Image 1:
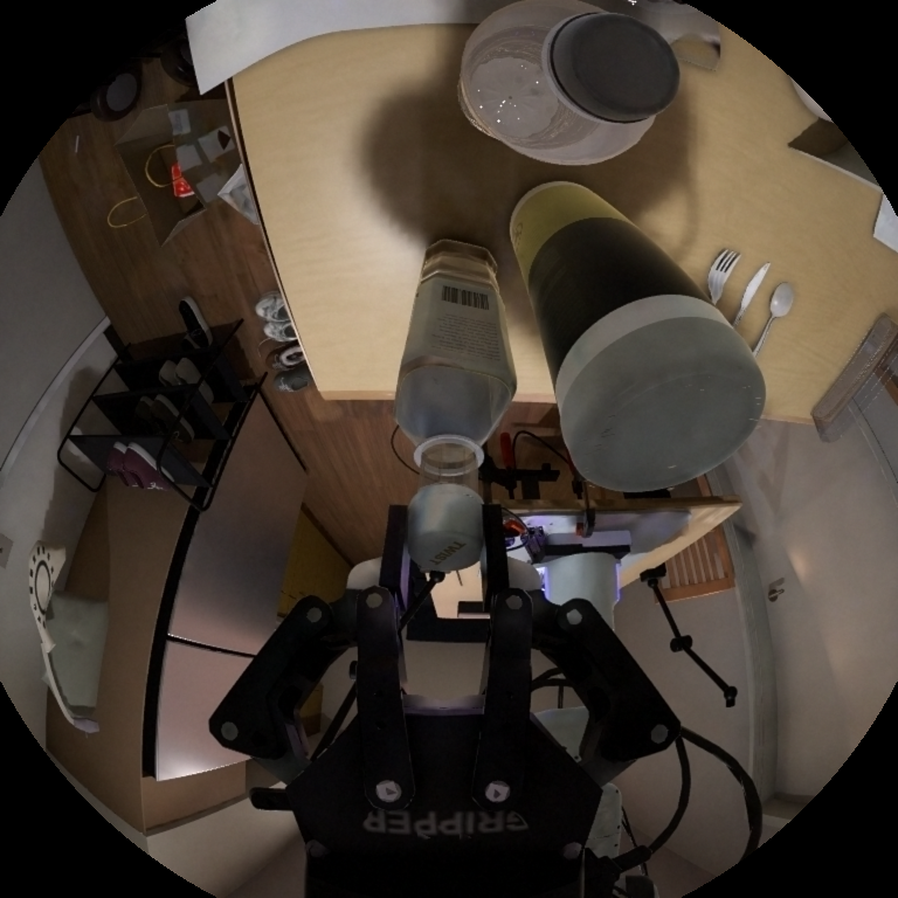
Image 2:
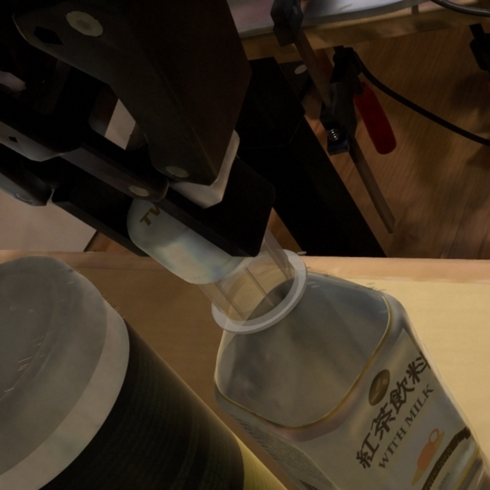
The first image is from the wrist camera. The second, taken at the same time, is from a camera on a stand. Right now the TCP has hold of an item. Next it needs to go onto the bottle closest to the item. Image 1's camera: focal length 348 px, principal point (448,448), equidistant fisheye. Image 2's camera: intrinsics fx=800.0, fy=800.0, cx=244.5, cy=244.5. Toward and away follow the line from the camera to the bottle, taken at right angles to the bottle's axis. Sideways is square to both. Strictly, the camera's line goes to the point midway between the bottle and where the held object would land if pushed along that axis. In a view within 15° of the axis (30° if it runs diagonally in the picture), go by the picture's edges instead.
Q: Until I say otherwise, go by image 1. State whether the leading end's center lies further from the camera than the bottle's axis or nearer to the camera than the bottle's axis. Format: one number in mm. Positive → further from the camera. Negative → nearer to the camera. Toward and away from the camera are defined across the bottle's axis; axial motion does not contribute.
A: -0.2
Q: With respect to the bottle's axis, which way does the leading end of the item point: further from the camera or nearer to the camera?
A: Further
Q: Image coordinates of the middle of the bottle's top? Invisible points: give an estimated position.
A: (447,497)
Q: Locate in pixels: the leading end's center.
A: (446,510)
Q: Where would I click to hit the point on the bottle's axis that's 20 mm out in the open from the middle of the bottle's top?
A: (445,541)
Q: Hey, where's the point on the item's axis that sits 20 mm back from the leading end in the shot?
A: (445,550)
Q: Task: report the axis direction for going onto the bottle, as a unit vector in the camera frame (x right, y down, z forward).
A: [0.03, -0.81, 0.58]
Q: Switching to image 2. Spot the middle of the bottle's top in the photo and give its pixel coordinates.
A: (225,247)
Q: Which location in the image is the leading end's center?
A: (215,233)
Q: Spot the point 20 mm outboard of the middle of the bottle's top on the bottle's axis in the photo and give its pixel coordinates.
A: (190,201)
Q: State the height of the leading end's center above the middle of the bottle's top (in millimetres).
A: 6.3 mm
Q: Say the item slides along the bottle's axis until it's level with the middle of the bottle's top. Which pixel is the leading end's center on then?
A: (225,247)
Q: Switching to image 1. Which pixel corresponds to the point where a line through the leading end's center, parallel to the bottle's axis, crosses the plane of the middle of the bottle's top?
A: (447,496)
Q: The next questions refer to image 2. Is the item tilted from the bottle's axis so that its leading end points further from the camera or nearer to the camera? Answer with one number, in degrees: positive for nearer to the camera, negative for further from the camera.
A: -7.9
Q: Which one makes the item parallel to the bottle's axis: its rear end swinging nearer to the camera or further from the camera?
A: Further
